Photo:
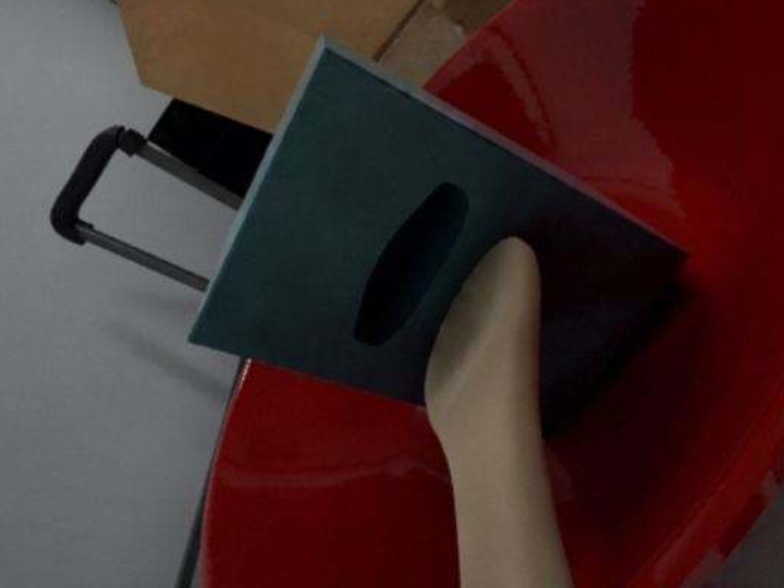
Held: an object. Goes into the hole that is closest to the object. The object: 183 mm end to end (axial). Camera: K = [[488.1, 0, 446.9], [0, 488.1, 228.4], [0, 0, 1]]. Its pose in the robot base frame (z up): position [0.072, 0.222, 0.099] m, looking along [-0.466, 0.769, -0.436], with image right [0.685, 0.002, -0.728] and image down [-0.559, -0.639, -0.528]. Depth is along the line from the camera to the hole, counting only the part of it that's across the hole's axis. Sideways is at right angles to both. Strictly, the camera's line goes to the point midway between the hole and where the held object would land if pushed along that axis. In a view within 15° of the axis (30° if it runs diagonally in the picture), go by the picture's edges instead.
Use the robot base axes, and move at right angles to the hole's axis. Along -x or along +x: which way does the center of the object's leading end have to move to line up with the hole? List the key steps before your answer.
Move right ≈ -9.3 mm, along [0.83, 0.31, -0.47]
Move to the far side ≈ -8.6 mm, along [-0.44, -0.16, -0.88]
x: -9.3 × 0.83 + -8.6 × -0.44 = -3.9 mm
So: -x

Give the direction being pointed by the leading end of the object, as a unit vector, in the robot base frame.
[-0.27, 0.93, -0.24]

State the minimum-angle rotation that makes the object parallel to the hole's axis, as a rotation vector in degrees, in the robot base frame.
[13, 5, 4]

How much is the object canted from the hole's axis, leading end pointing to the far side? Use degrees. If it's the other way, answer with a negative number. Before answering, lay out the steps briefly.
If it were straight, the object would be seen about 35° from end-on
It's seen about 25° from end-on
Its rear end leans 35 - 25 = 10° to the near side, so its leading end points to the far side
So: 10

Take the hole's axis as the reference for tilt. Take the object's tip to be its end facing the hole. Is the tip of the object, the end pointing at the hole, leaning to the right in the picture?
Yes

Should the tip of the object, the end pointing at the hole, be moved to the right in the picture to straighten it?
No

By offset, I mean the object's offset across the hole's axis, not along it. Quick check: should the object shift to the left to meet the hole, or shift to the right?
It should shift to the left.

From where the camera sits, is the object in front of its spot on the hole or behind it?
behind

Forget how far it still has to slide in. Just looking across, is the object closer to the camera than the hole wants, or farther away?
farther away
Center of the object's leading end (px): (471, 285)
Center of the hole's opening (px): (407, 268)
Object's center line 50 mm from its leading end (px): (506, 529)
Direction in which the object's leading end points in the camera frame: [-0.01, -0.32, 0.95]
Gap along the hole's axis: 0.4 mm
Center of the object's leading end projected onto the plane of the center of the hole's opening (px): (471, 283)
